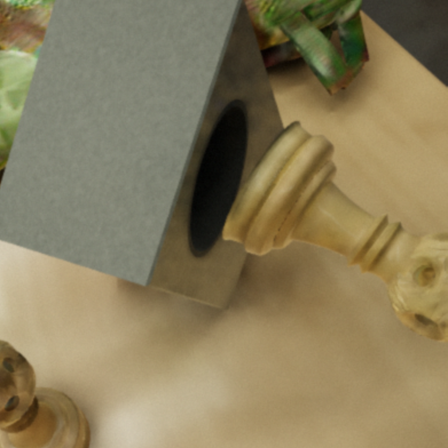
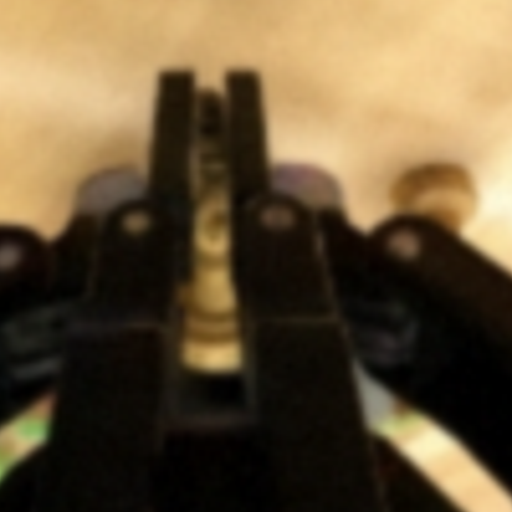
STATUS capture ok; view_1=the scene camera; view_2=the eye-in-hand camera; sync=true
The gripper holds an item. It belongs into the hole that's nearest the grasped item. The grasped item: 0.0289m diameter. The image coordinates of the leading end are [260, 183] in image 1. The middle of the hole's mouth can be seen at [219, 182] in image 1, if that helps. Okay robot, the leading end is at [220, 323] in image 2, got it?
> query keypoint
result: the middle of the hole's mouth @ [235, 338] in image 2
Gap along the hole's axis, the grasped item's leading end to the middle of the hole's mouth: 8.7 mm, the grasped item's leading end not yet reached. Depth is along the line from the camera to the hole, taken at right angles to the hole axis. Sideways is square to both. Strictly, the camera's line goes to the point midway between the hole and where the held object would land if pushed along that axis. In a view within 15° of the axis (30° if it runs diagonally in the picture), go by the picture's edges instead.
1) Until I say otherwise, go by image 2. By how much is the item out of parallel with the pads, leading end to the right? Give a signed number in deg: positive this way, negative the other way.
1
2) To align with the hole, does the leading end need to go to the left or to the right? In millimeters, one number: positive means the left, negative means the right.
-1.8
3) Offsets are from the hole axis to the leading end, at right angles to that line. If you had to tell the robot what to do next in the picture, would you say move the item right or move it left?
I'd say move it right.
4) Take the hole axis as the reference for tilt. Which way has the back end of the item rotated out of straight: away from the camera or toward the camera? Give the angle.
Away from the camera, 7°
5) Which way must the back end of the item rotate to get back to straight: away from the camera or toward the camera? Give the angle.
Toward the camera, 7°
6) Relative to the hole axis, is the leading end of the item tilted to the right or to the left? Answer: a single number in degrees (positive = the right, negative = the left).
-15
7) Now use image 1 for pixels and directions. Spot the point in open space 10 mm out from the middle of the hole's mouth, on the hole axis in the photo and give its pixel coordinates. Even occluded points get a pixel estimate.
[263, 191]
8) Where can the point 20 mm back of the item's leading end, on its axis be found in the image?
[344, 229]
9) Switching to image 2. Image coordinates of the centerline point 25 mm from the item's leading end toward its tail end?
[216, 249]
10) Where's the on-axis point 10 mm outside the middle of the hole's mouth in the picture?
[226, 319]
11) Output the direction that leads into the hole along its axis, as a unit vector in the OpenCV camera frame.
[0.18, 0.70, 0.69]
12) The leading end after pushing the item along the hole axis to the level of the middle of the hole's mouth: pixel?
[228, 340]
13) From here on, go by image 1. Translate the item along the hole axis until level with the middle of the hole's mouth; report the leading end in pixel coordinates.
[223, 175]
